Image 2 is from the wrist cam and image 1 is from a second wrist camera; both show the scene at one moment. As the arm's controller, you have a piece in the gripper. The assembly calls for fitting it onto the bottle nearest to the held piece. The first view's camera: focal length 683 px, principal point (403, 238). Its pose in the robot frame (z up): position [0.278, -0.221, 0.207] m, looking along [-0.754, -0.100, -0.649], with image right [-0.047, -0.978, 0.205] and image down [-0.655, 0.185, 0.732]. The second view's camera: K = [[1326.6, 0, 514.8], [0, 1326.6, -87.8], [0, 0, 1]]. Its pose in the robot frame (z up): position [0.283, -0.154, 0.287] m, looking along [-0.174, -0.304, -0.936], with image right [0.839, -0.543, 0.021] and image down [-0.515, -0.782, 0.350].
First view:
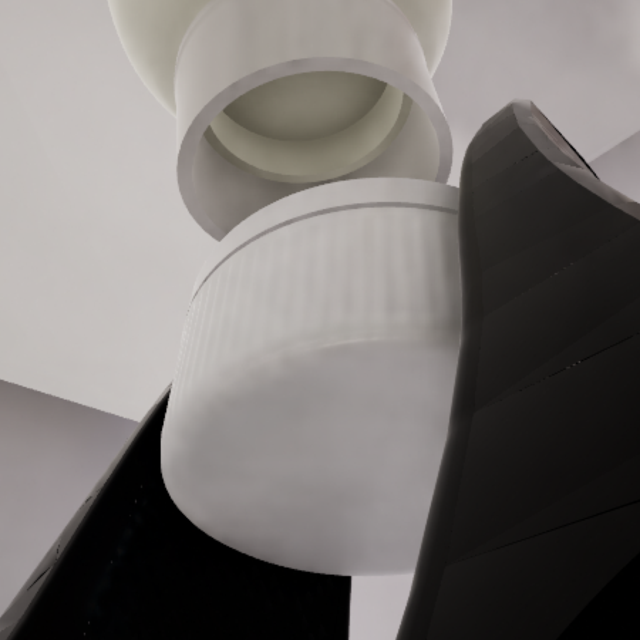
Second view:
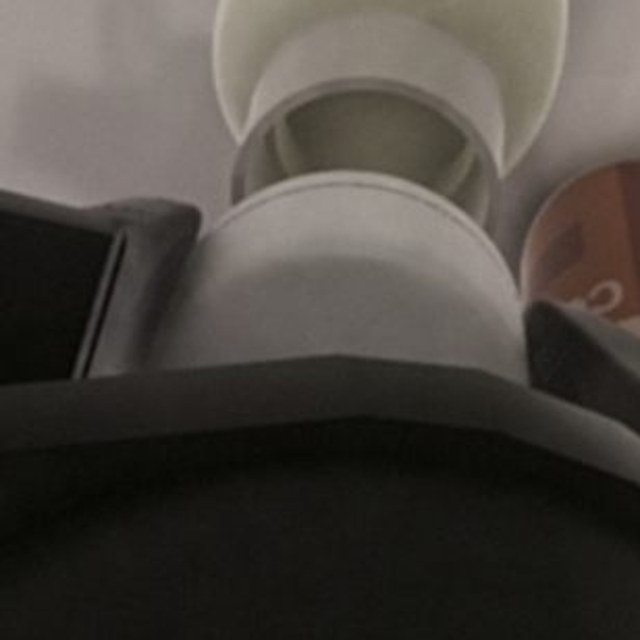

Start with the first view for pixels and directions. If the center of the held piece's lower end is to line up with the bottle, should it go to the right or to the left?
left
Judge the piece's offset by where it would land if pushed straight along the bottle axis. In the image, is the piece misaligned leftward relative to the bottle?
No
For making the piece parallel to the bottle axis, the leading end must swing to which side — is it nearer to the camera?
yes
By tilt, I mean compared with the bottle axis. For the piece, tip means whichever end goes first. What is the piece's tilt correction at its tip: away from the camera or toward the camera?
The tip needs 9° toward the camera.
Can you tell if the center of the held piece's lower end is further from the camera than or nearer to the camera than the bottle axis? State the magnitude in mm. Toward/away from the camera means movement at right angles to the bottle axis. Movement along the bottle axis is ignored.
further, 3 mm
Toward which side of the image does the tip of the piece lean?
Right
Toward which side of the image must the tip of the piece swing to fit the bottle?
Left
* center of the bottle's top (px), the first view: (320, 175)
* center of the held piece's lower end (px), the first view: (381, 329)
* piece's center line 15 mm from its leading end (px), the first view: (387, 456)
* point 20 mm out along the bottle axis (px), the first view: (344, 306)
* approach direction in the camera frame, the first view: [-0.20, -0.73, 0.65]
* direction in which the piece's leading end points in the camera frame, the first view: [-0.06, -0.65, 0.76]
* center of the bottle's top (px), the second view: (366, 197)
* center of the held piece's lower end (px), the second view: (345, 341)
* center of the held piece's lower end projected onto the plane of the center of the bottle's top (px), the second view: (362, 227)
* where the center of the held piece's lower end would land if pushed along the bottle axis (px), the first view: (349, 188)
